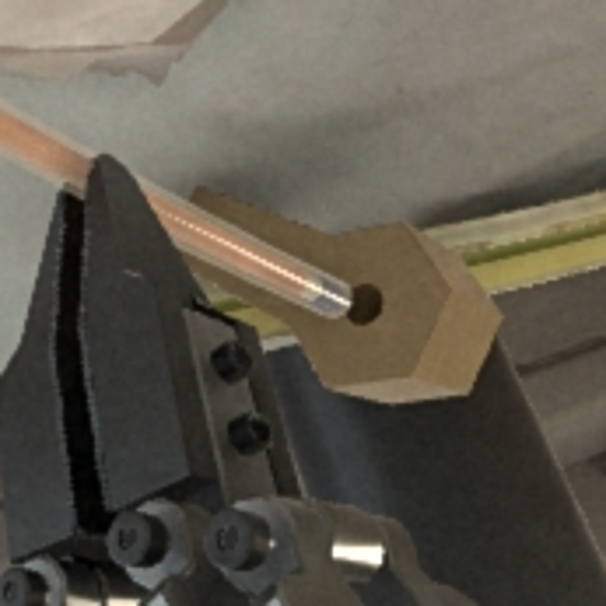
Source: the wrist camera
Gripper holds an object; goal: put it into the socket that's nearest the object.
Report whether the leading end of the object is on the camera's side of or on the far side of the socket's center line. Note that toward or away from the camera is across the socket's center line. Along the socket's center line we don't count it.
camera's side
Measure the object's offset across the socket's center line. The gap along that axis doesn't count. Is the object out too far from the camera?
No
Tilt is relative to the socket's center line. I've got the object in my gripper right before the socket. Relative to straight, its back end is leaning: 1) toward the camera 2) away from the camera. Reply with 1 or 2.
2
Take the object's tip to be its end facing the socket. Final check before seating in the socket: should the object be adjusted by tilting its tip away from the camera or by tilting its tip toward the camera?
It should be adjusted by tilting its tip 8° away from the camera.
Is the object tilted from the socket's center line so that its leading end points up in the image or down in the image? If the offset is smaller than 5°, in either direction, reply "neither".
neither
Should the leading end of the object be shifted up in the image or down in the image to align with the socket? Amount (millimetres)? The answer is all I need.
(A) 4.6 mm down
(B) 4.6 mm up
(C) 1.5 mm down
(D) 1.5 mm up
D
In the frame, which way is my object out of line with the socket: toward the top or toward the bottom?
bottom
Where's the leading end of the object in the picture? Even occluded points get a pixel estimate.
[337, 300]
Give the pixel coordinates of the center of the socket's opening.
[363, 304]
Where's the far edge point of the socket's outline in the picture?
[346, 297]
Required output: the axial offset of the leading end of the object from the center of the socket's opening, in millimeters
26.2 mm
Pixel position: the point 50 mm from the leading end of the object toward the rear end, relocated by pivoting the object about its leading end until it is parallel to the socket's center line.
[191, 238]
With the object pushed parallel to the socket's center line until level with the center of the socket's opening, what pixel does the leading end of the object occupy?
[392, 323]
